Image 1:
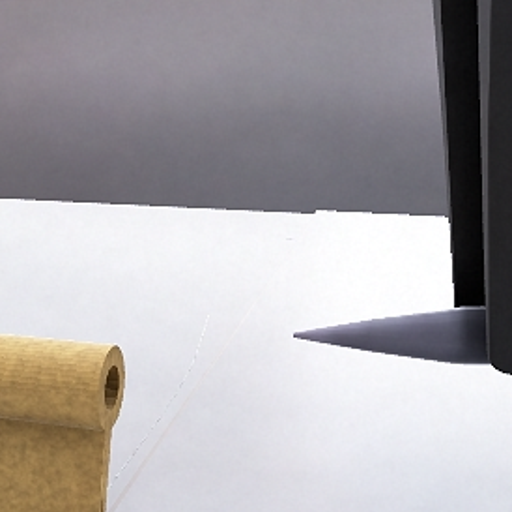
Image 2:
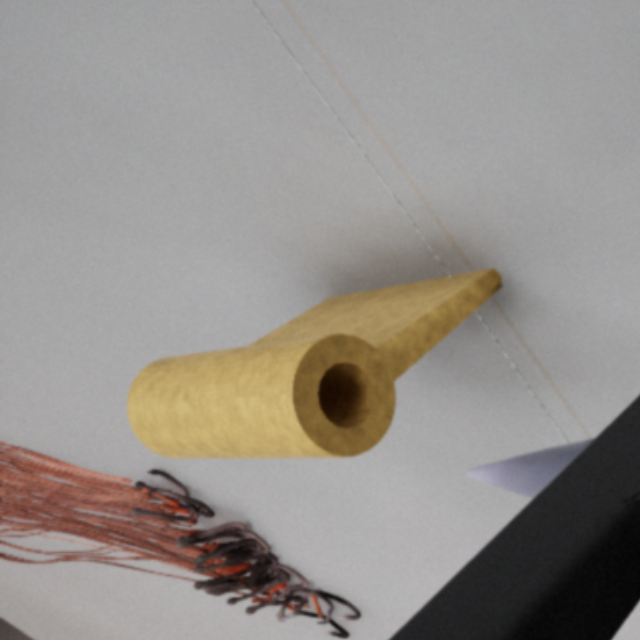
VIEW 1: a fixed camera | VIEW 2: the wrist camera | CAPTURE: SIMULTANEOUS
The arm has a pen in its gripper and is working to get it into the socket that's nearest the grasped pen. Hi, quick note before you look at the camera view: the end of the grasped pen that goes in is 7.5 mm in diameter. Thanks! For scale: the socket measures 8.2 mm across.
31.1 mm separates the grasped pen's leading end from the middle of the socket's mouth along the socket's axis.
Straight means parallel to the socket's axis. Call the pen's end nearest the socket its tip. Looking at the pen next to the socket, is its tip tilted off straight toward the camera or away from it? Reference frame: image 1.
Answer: Its tip is tilted off toward the camera.
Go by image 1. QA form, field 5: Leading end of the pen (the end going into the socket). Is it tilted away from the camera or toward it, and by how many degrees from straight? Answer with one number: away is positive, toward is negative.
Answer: -2°
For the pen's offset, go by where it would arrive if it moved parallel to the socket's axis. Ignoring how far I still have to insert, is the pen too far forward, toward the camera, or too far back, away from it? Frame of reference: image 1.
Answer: It's too far forward.
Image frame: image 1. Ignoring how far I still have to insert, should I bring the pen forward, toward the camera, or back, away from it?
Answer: I should bring it back.
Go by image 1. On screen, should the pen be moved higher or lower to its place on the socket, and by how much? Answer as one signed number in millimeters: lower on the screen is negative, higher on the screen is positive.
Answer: -12.0 mm
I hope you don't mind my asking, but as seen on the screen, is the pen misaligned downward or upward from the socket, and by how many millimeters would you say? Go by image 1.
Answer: Upward, 12.0 mm
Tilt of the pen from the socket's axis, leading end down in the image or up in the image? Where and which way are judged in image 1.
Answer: down
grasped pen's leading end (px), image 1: [292, 335]
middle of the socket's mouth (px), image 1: [112, 388]
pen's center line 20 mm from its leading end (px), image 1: [422, 336]
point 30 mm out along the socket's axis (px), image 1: [280, 406]
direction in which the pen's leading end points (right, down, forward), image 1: [-0.97, -0.03, 0.25]
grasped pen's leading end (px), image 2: [469, 473]
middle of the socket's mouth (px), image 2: [346, 395]
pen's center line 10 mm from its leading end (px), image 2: [538, 475]
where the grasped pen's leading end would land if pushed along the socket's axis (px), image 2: [286, 471]
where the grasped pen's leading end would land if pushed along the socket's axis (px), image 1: [111, 319]
